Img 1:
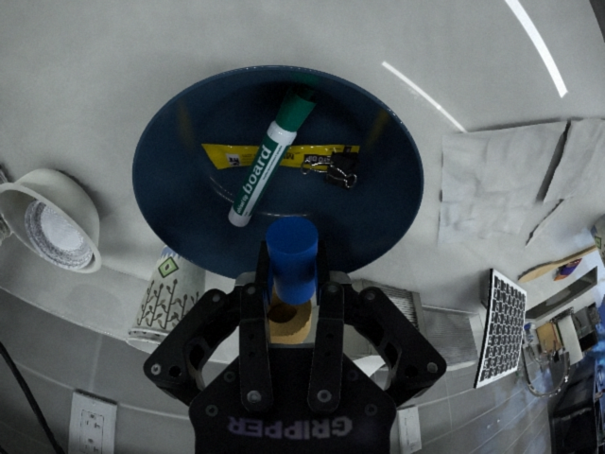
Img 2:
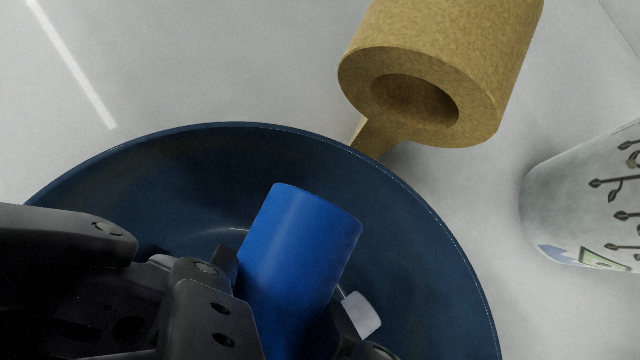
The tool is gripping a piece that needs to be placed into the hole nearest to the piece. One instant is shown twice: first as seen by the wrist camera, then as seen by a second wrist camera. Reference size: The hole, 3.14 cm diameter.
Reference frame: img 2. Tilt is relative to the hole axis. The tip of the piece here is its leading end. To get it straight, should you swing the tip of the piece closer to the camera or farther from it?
farther

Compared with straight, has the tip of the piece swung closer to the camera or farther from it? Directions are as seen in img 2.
closer

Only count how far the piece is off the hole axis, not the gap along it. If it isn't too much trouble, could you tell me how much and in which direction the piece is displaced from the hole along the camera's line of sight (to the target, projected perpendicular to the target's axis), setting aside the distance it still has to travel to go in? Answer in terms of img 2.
6 mm toward the camera

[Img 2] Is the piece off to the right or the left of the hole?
It's off to the left.

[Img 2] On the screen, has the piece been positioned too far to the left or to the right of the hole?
It has been positioned too far to the left.
